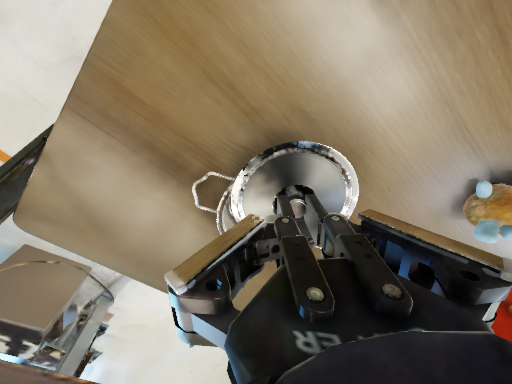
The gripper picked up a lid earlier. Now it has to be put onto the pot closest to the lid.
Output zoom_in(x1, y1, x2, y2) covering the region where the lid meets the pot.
zoom_in(160, 70, 440, 350)
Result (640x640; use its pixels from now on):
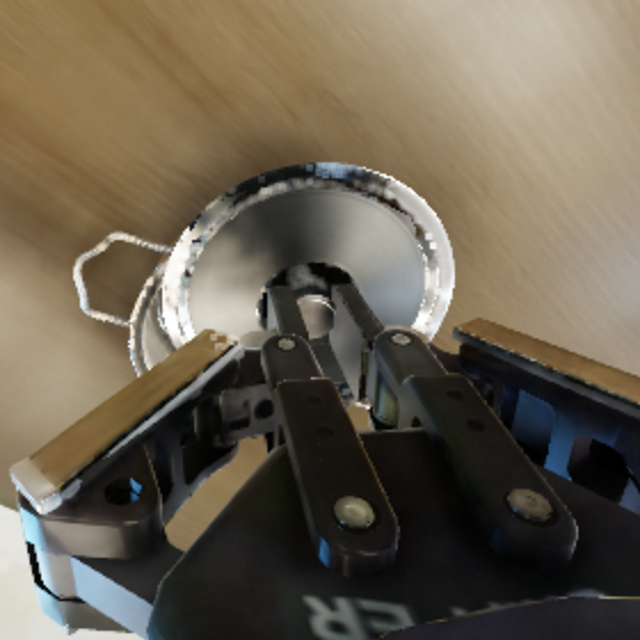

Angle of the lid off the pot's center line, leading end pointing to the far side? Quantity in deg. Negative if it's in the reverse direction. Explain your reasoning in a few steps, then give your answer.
If it were straight, the lid would be seen about 35° from end-on
It's seen about 35° from end-on
Its rear end leans 35 - 35 = 0°
Answer: 0

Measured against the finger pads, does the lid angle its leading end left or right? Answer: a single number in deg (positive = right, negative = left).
0

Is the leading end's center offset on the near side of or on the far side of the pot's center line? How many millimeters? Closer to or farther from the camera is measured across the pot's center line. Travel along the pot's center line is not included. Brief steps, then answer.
Leading end at [306, 299], pot at [264, 343]
Gap along the axis ≈ 4.2 mm
Pushed straight on, it lands at [303, 293]
Its miss has a component of 39.3 px to the near side
Scale that way ≈ 2.25 px/mm
Offset = 39.3 / 2.25 = 17.5 mm
Answer: Near side, 17.5 mm

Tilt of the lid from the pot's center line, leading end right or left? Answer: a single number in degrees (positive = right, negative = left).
1

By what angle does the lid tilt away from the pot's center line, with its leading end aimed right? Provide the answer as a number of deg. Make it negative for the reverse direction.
1
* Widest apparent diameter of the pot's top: 274 px
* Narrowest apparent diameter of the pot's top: 216 px
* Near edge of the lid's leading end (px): [275, 169]
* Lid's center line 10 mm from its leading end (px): [311, 316]
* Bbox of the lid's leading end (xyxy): [165, 163, 448, 402]
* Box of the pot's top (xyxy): [128, 220, 399, 438]
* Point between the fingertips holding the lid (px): [309, 312]
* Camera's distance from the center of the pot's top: 19.6 cm
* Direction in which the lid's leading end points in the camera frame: [-0.03, -0.52, 0.85]
